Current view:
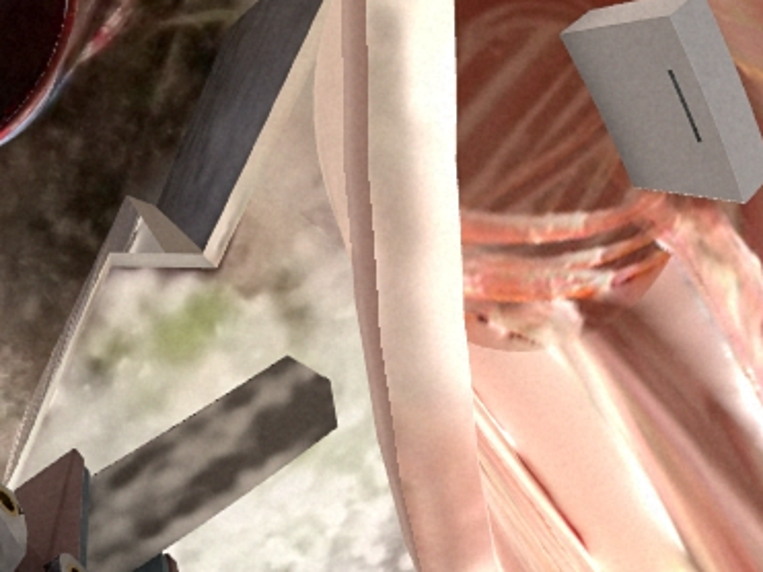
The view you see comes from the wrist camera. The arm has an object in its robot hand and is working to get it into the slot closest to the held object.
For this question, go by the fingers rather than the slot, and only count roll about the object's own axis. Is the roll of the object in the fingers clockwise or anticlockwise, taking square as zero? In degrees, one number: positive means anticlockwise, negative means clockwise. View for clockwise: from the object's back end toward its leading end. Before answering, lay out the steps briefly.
Across its leading end, its midline runs from [322, 369] to [337, 390]
Square in the fingers, that would run from [322, 369] to [337, 390]
So it's rolled about 0°
Answer: 0
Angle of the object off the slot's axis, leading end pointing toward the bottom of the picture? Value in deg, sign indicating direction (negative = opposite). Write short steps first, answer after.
Leading end at [329, 380]
50 mm back along its center line: [167, 489]
If it were straight, that would be at [168, 496]
The difference has a component of 6.3 px toward the top of the picture
At about 3.89 px/mm, that's 6.3 / 3.89 = 1.6 mm
Its back end leans asin(1.6 / 50) = 2° that way, so its leading end points toward the bottom of the picture
Answer: 2
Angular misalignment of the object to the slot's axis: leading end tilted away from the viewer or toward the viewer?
toward
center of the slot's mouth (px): [685, 106]
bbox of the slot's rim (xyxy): [667, 69, 702, 142]
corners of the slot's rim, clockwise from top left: [667, 70], [671, 69], [702, 142], [697, 142]
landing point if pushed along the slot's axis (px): [676, 89]
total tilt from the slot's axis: 4°
